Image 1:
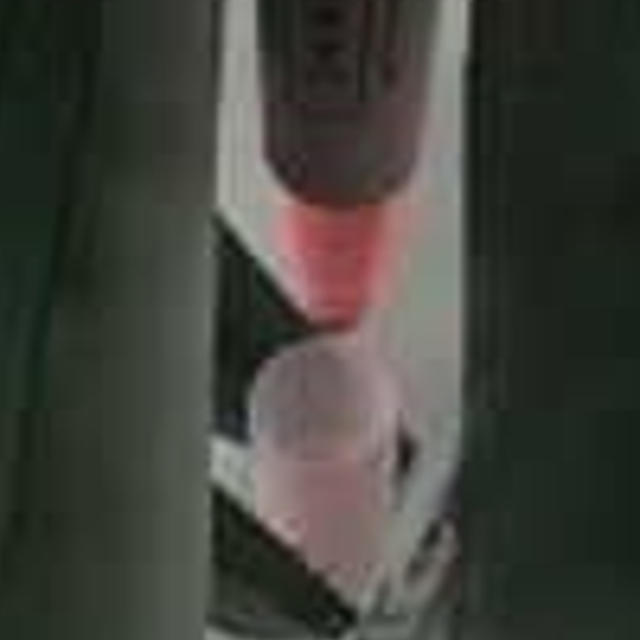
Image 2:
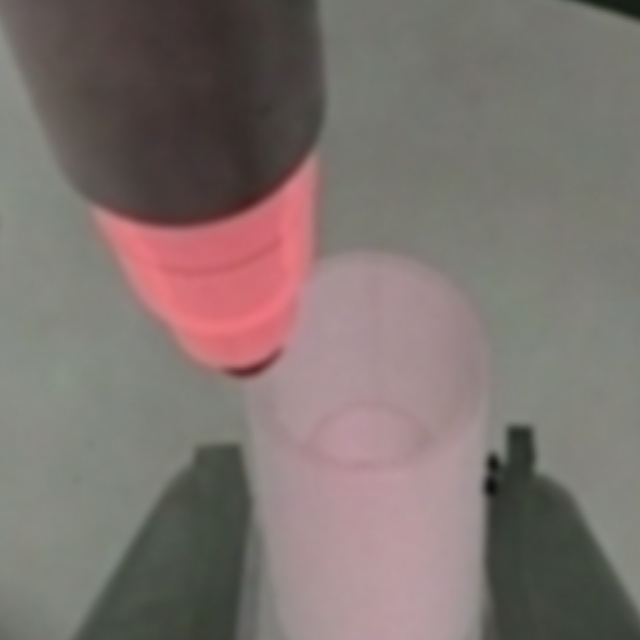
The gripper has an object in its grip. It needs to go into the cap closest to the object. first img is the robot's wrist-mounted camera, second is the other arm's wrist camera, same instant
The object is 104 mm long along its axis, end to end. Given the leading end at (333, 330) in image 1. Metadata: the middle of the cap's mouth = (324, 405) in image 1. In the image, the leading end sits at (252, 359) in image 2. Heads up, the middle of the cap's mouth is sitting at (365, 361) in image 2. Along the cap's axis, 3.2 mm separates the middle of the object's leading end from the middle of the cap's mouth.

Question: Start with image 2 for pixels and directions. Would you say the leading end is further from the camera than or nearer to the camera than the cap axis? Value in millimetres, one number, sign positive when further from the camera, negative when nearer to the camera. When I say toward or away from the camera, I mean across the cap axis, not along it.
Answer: -1
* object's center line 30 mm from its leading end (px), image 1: (341, 117)
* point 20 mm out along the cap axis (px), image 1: (325, 293)
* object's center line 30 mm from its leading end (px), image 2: (180, 54)
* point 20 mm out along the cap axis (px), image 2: (356, 184)
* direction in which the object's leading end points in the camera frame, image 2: [0.05, 0.47, 0.88]
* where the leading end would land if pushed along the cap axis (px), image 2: (256, 383)
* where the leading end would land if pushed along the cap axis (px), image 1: (333, 347)

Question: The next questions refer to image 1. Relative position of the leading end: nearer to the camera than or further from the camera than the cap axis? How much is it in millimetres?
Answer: further, 6 mm

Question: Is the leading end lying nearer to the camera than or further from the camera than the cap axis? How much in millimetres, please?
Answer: further, 6 mm

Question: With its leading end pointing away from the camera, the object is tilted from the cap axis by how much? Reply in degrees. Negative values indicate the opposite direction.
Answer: -1.4

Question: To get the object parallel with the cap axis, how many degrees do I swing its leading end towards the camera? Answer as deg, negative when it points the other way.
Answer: -1.4
